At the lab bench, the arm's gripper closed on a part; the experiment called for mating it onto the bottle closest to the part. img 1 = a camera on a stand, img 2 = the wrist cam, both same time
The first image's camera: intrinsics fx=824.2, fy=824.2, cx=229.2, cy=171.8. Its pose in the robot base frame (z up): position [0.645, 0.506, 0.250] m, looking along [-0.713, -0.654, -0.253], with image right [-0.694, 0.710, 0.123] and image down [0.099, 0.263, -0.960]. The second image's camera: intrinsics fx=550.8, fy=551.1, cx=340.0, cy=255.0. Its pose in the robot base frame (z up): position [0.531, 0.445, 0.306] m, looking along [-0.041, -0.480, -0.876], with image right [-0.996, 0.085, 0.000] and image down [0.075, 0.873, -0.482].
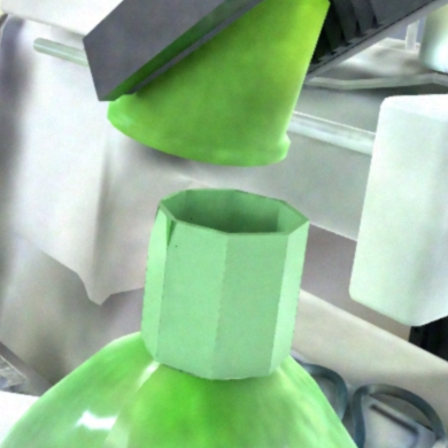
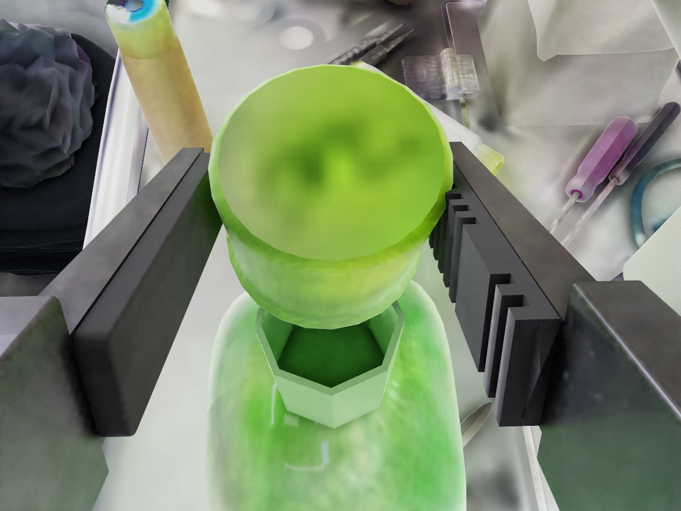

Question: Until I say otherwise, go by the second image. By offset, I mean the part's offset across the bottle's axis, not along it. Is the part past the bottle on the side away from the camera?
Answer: Yes

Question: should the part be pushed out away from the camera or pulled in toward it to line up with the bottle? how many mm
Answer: pulled in toward the camera, 12.1 mm

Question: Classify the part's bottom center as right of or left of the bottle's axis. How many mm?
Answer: left, 0.1 mm

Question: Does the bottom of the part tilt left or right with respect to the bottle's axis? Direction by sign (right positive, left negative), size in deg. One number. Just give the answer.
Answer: 0

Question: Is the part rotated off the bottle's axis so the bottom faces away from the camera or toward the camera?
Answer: away
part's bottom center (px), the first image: (197, 134)
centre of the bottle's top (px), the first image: (231, 209)
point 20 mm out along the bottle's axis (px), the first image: (244, 109)
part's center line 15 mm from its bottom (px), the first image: (212, 63)
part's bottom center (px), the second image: (325, 236)
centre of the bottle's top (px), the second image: (329, 318)
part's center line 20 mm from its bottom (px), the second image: (321, 188)
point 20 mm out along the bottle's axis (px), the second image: (327, 273)
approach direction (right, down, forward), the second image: [0.00, 0.48, 0.88]
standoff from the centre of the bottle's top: 12.2 mm
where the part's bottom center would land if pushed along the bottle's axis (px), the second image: (326, 265)
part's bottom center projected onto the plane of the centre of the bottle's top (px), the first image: (190, 192)
